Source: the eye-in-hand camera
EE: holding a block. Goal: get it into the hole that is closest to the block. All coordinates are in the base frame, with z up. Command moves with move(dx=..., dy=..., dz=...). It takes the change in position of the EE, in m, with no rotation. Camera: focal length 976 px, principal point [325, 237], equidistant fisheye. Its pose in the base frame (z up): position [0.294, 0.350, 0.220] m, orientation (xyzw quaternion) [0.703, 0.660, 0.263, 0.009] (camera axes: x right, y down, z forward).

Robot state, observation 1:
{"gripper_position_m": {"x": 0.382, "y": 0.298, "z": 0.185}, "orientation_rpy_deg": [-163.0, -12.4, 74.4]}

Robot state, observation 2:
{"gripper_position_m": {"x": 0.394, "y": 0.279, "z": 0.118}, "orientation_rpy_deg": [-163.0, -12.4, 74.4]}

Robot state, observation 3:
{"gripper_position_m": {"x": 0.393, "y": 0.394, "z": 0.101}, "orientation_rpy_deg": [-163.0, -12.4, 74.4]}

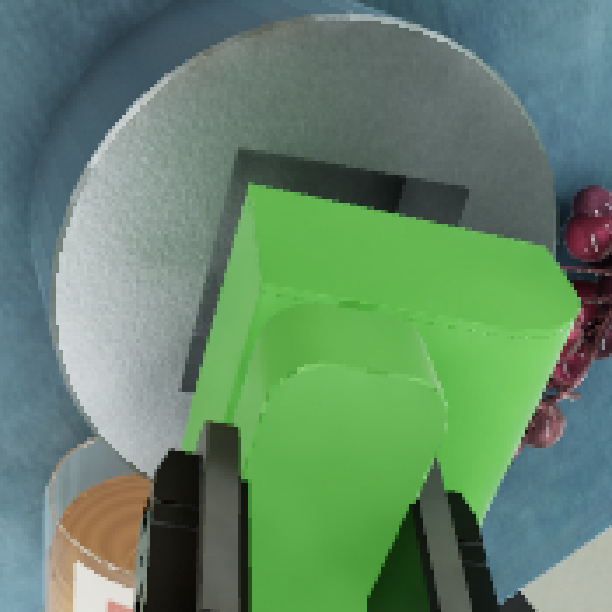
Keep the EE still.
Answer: move(dx=0.000, dy=0.000, dz=0.000)
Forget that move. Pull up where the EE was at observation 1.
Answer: {"x": 0.382, "y": 0.298, "z": 0.185}
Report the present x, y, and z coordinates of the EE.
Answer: {"x": 0.393, "y": 0.394, "z": 0.101}
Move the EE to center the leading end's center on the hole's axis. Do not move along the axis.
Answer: move(dx=0.006, dy=0.009, dz=0.000)
